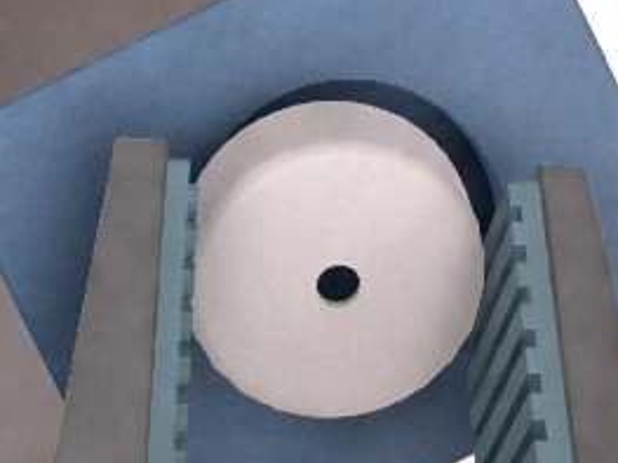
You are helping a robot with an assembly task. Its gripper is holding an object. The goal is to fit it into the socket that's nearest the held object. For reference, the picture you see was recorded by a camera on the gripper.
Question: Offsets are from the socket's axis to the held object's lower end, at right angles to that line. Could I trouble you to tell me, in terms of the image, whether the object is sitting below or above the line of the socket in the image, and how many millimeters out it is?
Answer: Above, 1 mm
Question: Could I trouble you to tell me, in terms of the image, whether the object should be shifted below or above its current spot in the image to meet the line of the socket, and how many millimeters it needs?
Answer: Below, 1 mm
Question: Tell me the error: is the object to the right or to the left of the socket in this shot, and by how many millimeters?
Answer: To the left, 3 millimeters
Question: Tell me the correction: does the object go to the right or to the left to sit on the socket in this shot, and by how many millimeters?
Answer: To the right, 3 millimeters
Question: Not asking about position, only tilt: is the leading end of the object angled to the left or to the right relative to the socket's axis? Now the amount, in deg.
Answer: 1° left
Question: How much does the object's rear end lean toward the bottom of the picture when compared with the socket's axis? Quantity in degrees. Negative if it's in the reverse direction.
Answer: +14
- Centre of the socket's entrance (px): (350, 240)
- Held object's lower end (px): (328, 240)
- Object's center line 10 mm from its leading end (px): (337, 279)
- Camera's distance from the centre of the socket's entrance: 16.5 cm
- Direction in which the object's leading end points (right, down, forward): [-0.14, -0.23, 0.96]
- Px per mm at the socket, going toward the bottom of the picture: 9.3
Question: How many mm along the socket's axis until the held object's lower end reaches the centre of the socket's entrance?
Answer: Can't tell exactly from nearly end-on: about 0 to 10 mm. A side view would help.
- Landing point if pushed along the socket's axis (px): (324, 232)
